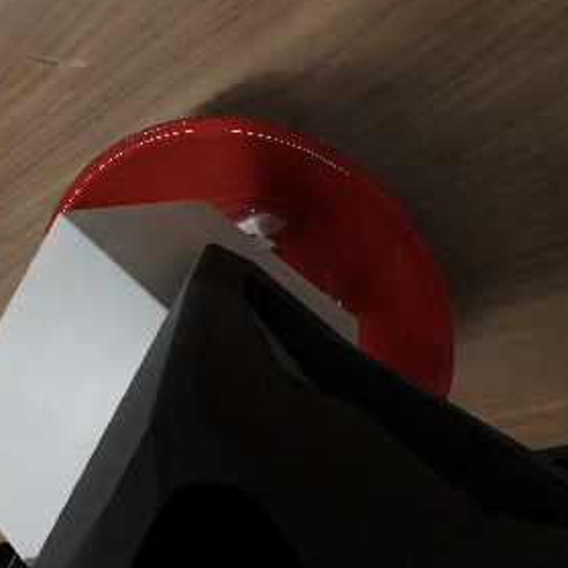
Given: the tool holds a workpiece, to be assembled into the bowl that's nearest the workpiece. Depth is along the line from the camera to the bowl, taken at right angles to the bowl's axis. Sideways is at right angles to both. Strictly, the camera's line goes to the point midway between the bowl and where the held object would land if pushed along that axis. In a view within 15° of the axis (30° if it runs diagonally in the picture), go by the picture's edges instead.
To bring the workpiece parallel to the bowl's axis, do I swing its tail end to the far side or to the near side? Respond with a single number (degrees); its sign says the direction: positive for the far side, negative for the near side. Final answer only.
6

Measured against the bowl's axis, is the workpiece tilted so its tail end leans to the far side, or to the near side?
near side

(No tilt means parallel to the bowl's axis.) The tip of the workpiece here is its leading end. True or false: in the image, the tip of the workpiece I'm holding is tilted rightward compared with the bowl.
True

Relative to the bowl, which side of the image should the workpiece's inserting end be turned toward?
Left

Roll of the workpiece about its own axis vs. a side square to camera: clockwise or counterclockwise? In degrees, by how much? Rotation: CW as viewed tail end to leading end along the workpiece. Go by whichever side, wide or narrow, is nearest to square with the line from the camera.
counterclockwise, 7°

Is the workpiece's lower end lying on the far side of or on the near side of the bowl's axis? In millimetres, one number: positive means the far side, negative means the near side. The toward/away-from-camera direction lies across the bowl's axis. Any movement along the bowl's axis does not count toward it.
-11

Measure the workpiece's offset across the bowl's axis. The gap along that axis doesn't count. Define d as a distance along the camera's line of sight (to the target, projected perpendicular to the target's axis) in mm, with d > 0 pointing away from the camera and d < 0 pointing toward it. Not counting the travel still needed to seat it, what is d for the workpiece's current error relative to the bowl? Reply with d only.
-11
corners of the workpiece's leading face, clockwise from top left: (202, 197), (359, 320), (244, 457), (115, 331)
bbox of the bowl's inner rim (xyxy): [55, 138, 433, 510]
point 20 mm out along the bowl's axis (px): (193, 371)
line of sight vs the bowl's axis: 37°
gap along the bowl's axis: 7 mm
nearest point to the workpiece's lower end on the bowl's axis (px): (208, 348)
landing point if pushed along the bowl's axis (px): (229, 317)
